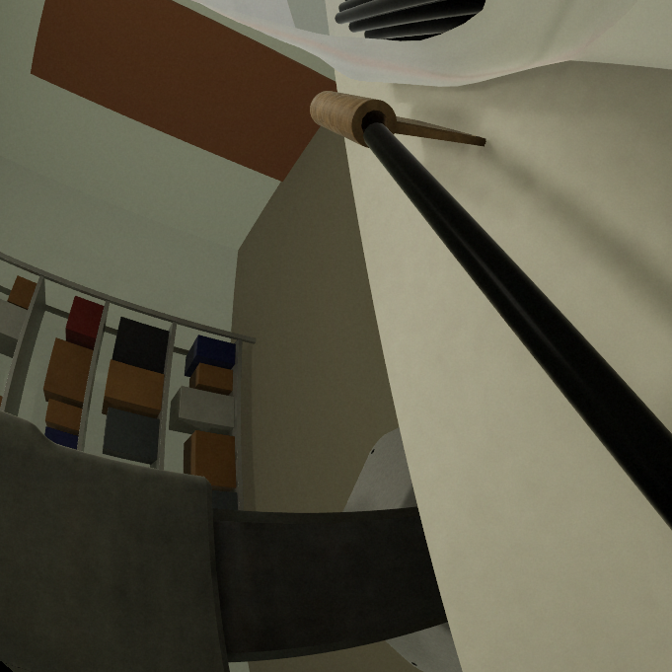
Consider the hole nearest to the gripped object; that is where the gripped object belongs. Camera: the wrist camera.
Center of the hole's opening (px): [374, 124]
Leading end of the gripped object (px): [375, 134]
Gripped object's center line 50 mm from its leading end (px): [440, 209]
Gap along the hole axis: 8 mm
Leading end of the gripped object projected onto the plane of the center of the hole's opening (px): [367, 131]
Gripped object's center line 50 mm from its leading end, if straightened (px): [457, 166]

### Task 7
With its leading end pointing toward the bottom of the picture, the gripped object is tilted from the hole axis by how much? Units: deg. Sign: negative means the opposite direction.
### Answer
-13

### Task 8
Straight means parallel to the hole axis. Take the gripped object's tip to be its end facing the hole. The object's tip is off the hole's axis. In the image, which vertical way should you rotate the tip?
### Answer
Down

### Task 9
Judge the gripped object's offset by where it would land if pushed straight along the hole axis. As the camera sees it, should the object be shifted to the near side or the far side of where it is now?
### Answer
the far side
